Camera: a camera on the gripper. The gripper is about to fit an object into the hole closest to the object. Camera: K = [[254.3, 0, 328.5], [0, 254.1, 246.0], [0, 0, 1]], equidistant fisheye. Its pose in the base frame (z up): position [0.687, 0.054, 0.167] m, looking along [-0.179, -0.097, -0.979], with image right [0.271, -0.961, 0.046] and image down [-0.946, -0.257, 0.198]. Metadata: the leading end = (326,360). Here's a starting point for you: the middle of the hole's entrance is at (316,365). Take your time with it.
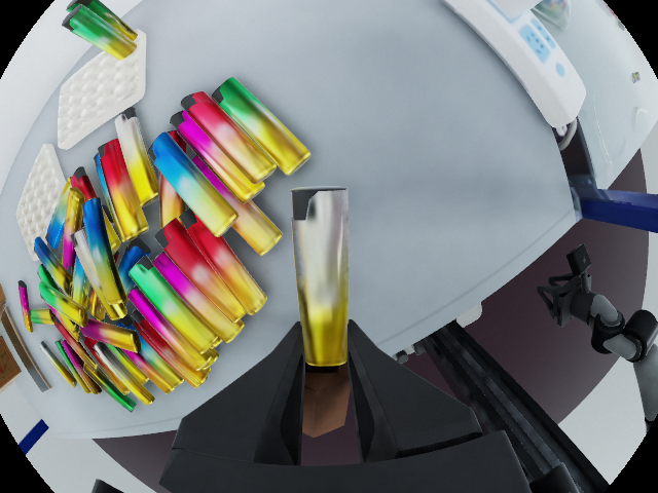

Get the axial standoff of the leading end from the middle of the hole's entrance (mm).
3.3 mm
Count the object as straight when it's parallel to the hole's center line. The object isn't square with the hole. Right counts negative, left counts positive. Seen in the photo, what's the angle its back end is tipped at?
5°
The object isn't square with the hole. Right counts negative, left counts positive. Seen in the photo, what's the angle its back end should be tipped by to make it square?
-5°
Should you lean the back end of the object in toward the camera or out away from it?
away
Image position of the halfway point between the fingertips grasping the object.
(324,330)
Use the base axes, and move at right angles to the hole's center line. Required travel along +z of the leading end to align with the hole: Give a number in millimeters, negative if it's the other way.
0.2
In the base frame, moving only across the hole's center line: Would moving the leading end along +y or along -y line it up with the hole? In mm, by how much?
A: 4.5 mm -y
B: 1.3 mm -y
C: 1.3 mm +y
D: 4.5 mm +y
D
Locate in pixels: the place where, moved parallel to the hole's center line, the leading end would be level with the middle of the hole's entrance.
(326,365)
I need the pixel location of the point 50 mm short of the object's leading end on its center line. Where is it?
(321,267)
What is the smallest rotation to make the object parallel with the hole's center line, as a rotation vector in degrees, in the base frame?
[-2, 7, -6]
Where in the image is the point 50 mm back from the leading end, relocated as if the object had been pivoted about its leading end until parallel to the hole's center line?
(333,261)
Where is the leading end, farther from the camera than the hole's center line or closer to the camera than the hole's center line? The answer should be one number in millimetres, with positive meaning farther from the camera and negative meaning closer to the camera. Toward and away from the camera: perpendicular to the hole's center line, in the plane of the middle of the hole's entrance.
0.4
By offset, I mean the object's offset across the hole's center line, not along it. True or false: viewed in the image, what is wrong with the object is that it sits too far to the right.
True
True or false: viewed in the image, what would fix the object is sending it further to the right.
False
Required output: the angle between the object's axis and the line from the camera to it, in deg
46°
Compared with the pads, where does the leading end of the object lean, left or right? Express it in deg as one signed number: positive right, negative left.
0
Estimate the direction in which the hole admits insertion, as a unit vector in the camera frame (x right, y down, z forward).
[-0.07, 0.98, 0.20]
